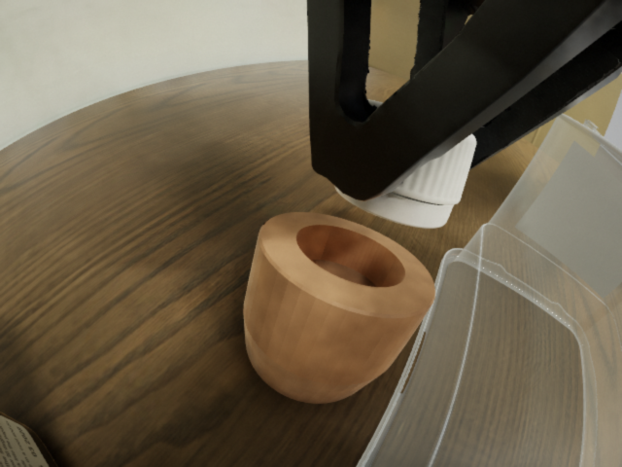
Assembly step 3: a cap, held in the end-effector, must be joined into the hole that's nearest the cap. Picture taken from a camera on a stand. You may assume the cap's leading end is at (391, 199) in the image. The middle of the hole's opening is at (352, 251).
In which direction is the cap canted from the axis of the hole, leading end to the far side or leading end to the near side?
Far side
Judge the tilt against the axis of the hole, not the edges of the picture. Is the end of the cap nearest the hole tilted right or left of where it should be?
right
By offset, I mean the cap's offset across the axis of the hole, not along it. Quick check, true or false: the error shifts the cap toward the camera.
True
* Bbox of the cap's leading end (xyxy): [333, 177, 446, 229]
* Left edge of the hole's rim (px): (300, 229)
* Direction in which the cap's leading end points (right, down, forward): [-0.19, 0.85, 0.48]
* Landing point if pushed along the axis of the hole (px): (366, 260)
